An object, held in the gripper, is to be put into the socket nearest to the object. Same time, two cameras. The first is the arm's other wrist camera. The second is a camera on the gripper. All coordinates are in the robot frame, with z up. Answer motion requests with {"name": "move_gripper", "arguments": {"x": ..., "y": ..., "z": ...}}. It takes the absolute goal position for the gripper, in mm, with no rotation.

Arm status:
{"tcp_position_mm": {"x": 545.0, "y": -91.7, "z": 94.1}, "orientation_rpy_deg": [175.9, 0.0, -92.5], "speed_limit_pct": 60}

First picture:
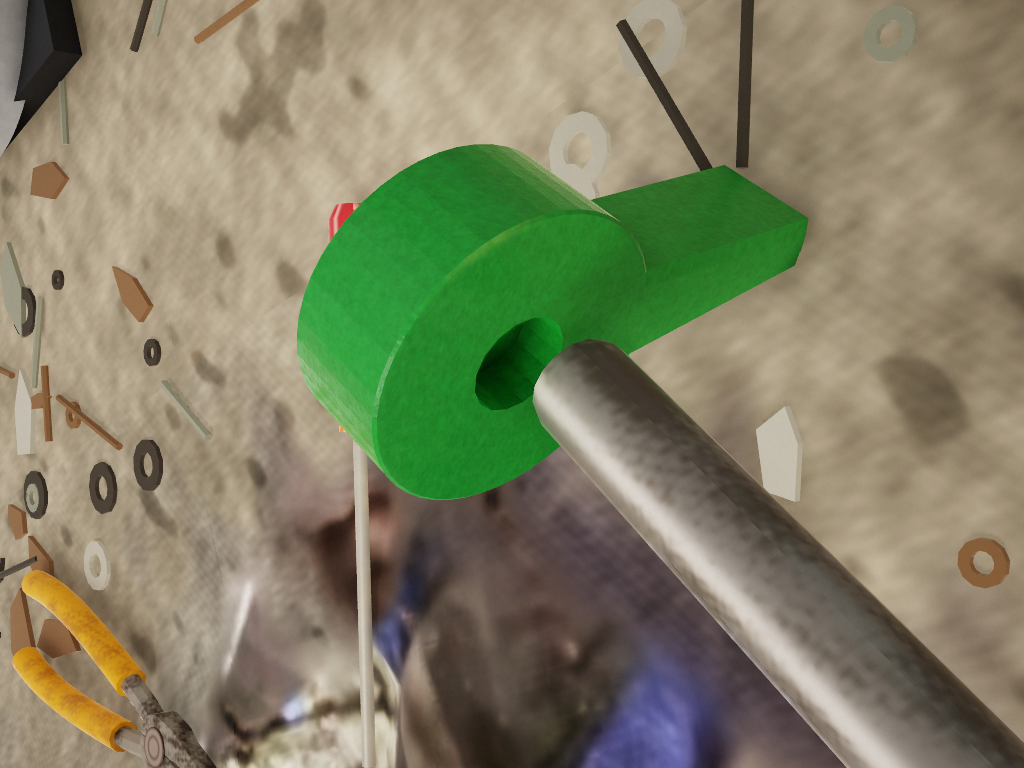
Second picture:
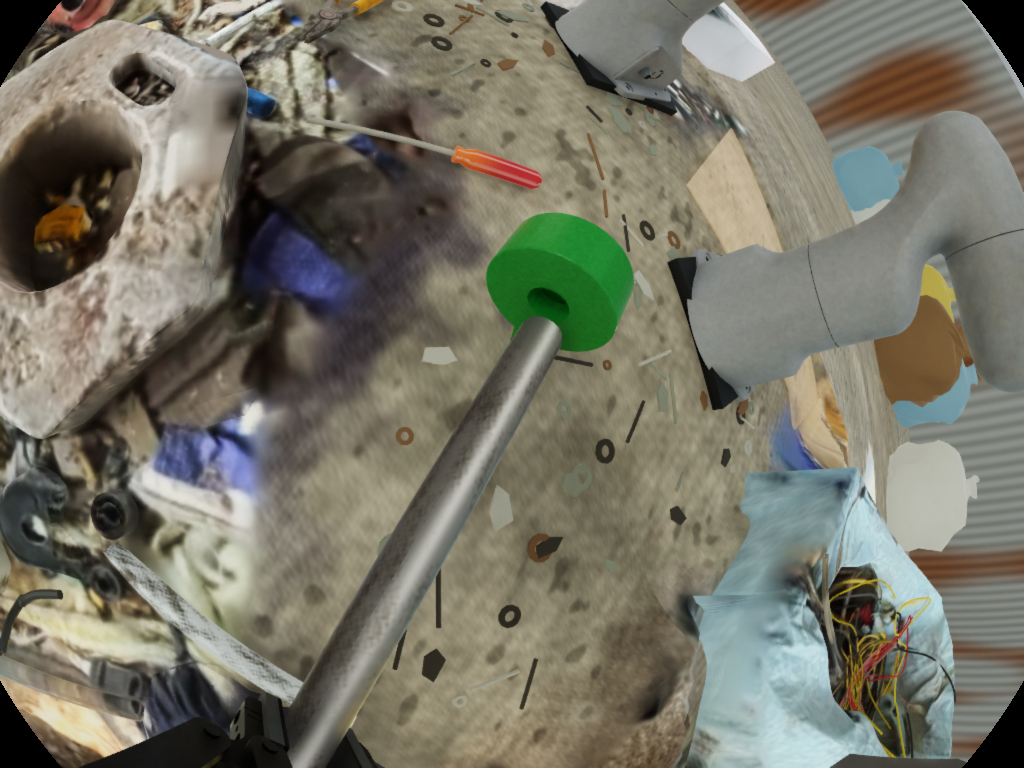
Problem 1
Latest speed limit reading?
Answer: 60%
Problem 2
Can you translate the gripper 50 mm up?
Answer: {"name": "move_gripper", "arguments": {"x": 545.0, "y": -91.7, "z": 144.1}}
